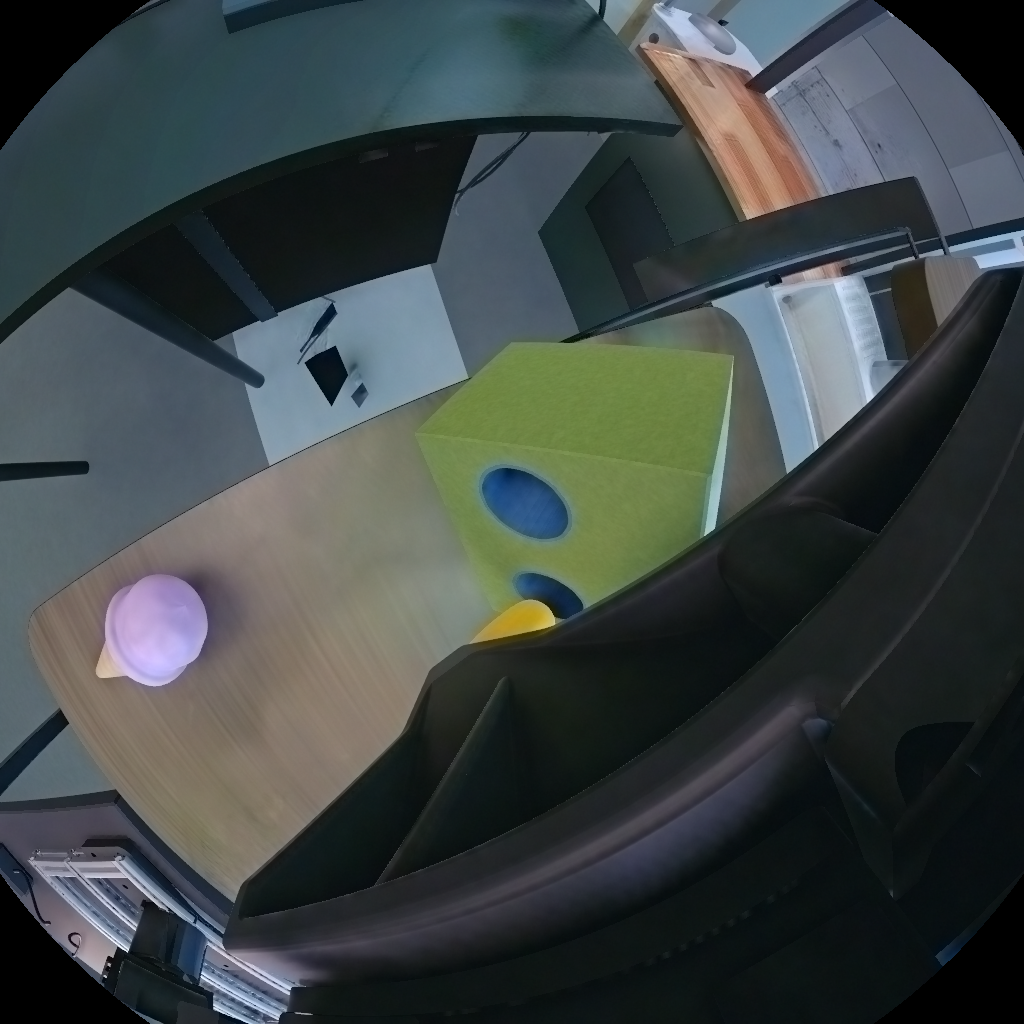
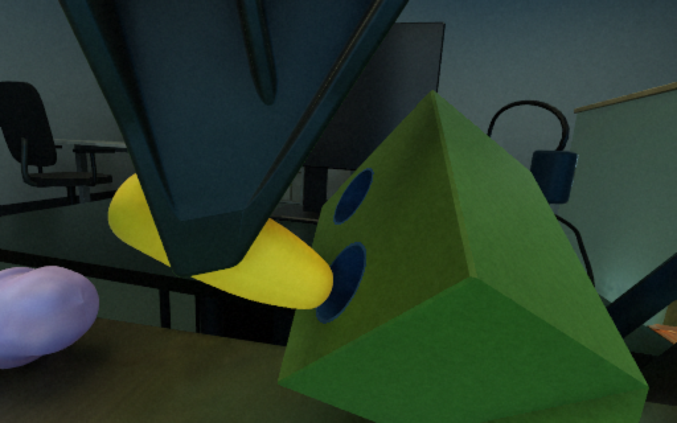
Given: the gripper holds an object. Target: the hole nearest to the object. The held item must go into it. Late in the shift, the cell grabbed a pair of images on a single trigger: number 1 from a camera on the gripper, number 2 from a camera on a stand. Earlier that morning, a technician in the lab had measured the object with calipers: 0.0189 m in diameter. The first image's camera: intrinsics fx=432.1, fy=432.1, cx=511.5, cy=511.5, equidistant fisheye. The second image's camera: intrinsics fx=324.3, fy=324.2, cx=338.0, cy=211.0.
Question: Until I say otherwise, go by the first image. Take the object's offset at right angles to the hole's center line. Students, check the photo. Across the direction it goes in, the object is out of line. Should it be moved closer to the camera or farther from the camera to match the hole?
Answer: Closer

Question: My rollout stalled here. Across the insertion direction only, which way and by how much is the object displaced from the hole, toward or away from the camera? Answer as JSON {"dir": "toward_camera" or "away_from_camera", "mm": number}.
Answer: {"dir": "away_from_camera", "mm": 3.5}

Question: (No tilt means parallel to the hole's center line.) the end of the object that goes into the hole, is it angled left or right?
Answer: right

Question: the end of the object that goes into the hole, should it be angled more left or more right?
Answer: left

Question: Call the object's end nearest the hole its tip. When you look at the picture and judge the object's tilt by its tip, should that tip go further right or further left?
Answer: The tip should go further left.
